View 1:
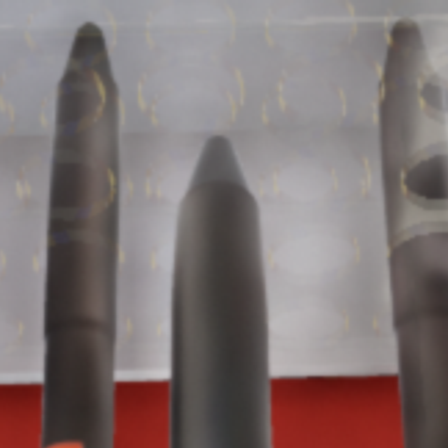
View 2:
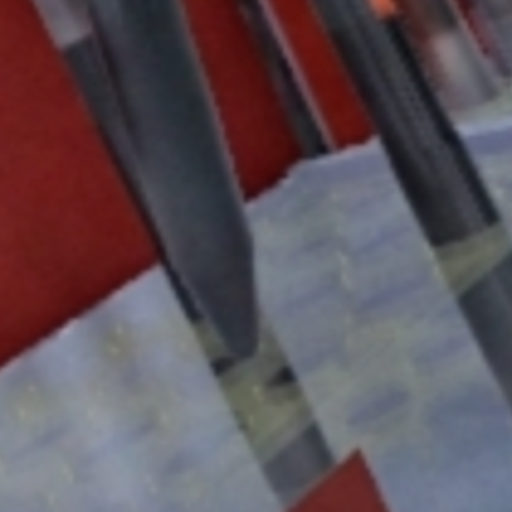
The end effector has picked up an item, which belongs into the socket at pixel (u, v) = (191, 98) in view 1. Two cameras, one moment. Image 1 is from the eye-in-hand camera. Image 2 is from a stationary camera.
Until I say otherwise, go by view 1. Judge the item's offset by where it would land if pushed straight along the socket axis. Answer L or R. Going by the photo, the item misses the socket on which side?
R
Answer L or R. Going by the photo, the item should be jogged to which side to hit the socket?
L
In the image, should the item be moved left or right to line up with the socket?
Left
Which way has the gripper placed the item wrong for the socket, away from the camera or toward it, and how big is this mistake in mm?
Away from the camera, 5.3 mm.
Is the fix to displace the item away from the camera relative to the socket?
No
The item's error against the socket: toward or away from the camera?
Away
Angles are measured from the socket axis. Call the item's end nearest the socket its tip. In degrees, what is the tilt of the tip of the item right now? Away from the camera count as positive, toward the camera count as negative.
+10°
